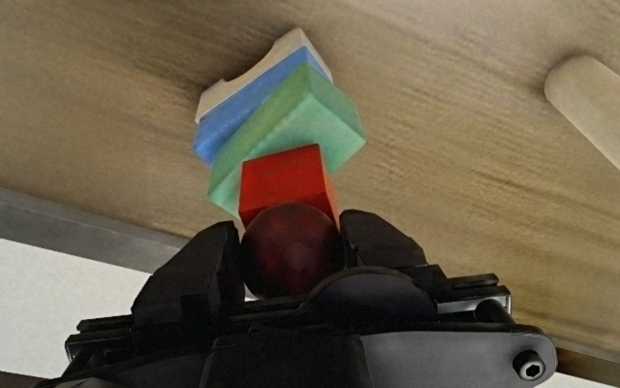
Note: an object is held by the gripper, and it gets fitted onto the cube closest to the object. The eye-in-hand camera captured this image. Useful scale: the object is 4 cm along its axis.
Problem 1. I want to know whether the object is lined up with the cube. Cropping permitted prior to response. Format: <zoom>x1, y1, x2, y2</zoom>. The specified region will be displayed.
<zoom>170, 100, 370, 300</zoom>
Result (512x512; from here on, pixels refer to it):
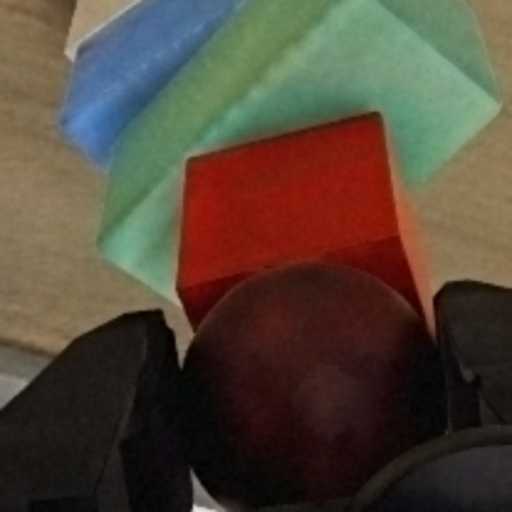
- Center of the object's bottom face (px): (310, 353)
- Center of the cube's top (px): (314, 345)
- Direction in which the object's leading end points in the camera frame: [-0.07, -0.55, 0.83]

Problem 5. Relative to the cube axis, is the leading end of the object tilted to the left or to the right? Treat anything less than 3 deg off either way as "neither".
neither

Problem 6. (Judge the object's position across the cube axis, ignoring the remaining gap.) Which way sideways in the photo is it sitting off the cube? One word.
left

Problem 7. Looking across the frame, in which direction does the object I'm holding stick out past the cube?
To the left.

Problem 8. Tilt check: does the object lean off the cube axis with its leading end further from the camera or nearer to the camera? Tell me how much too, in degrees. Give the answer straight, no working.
Further, 4 deg

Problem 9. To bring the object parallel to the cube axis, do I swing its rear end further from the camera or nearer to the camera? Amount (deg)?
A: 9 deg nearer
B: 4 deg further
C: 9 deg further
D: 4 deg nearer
B
